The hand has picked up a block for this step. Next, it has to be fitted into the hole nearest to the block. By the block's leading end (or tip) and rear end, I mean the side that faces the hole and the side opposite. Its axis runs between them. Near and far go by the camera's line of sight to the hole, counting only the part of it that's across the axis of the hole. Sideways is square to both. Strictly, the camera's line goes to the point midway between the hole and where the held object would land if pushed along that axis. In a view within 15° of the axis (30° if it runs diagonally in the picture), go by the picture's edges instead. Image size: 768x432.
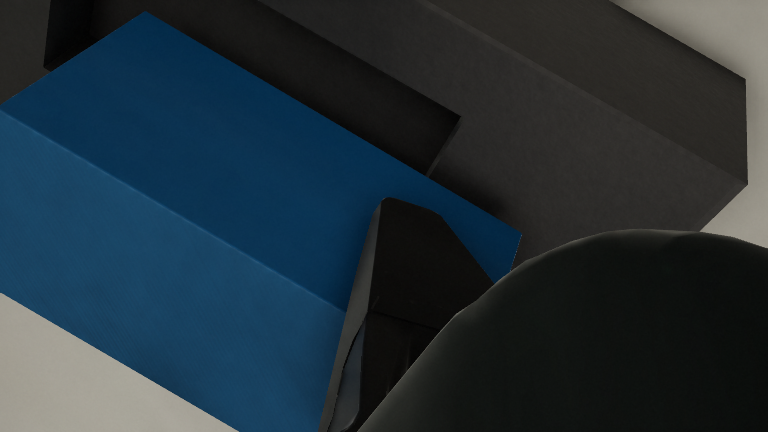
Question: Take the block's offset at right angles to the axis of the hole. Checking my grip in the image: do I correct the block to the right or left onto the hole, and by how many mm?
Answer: Left, 22.2 mm

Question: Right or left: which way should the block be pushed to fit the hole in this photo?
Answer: It should be pushed to the left.

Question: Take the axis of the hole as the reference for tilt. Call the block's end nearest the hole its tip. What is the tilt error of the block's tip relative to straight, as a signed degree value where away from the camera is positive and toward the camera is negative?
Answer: +3°

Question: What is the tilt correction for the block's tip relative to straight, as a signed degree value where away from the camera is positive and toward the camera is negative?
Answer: -3°

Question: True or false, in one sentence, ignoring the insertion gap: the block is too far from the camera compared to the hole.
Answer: True, it is too far from the camera.

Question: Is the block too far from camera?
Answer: Yes

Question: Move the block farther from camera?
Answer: No
